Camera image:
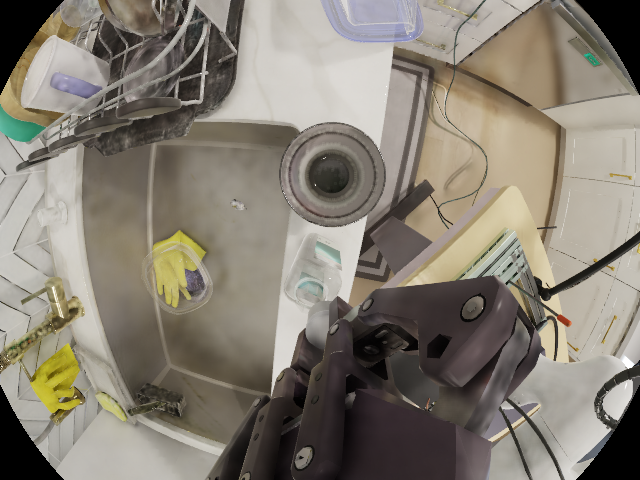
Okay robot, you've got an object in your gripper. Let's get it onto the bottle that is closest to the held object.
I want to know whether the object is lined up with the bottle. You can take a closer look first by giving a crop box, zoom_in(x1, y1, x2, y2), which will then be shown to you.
zoom_in(270, 260, 380, 370)
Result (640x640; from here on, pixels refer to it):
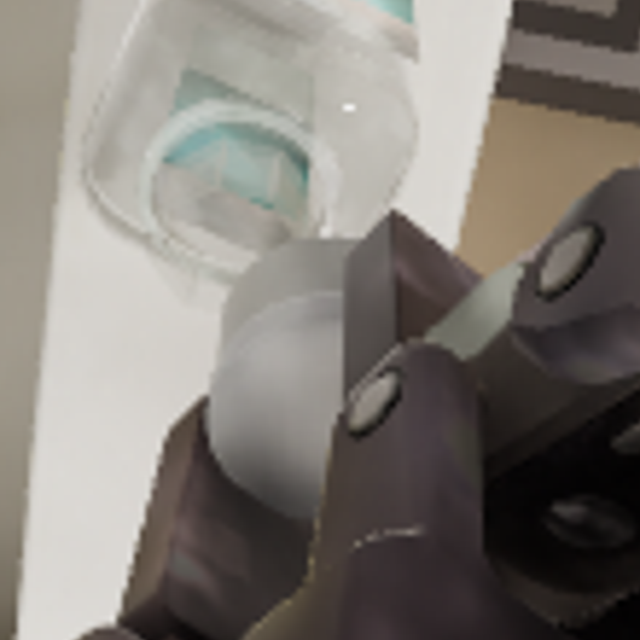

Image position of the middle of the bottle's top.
(229, 251)

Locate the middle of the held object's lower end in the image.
(329, 332)

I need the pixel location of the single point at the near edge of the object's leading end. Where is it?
(341, 234)

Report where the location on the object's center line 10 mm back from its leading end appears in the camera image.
(330, 379)

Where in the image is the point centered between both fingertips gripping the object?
(363, 377)

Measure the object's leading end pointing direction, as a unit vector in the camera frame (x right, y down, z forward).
[0.02, -0.18, 0.98]

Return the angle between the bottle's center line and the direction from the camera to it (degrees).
30

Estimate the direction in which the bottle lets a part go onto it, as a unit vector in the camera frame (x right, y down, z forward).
[0.04, -0.25, 0.97]

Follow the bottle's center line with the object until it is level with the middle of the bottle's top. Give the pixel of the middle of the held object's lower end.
(331, 289)

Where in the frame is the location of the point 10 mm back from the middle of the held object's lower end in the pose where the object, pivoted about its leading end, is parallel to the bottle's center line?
(328, 386)

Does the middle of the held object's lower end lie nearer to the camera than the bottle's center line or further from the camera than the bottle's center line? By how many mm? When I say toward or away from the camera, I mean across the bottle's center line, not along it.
3.7 mm further

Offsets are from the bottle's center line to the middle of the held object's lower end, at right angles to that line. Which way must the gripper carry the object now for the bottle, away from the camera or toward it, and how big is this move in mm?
Toward the camera, 3.7 mm.

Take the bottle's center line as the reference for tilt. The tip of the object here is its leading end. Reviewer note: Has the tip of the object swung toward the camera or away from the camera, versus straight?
The tip has swung 4° away from the camera.

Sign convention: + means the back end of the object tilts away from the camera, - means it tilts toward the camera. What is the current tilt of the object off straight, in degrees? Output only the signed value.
-4
